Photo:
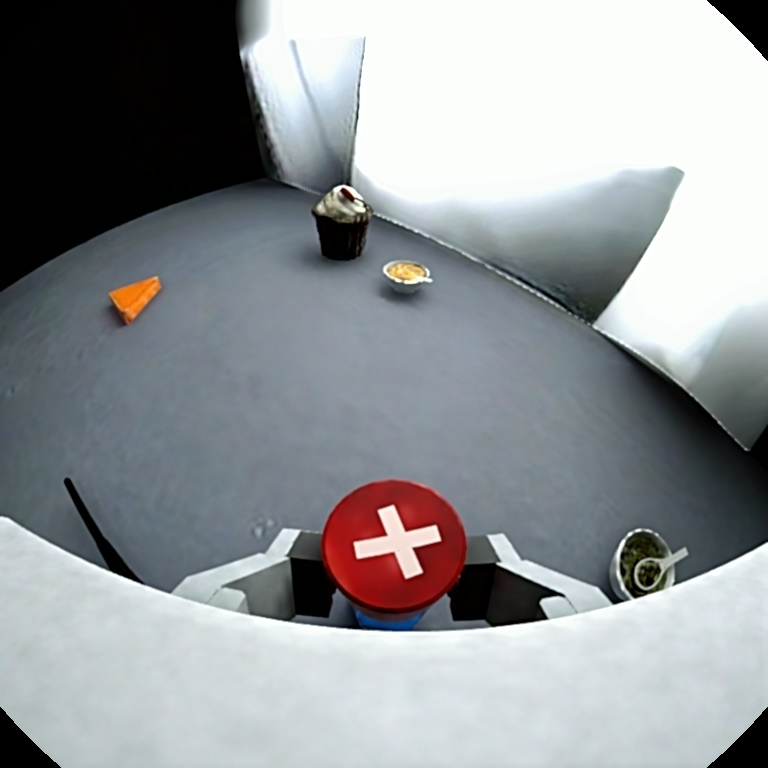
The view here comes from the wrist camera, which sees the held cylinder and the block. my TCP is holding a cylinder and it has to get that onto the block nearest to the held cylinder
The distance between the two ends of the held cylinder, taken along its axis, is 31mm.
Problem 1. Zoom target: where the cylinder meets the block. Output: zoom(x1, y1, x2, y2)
zoom(320, 450, 490, 620)
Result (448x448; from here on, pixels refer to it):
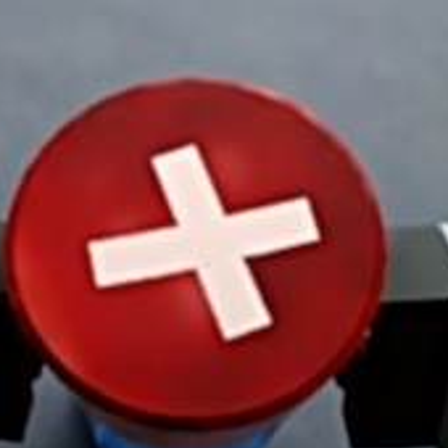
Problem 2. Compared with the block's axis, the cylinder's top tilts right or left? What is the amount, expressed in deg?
4 degrees left
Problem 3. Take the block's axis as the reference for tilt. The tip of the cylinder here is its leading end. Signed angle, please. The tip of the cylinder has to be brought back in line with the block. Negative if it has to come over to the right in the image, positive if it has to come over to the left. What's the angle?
4°
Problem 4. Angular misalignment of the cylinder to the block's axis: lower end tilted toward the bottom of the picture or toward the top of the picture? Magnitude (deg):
1 degree down
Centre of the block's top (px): [188, 376]
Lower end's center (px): [189, 320]
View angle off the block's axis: 9 degrees
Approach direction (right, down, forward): [-0.06, 0.67, 0.74]
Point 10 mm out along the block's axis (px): [195, 366]
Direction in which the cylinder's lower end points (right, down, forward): [0.00, 0.68, 0.73]
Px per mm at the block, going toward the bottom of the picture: 6.8
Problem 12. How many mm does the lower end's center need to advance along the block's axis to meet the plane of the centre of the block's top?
Hard to tell from nearly end-on: about 17 to 31 mm. A look from the side would help.
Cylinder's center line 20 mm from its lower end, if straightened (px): [208, 277]
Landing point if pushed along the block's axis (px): [172, 359]
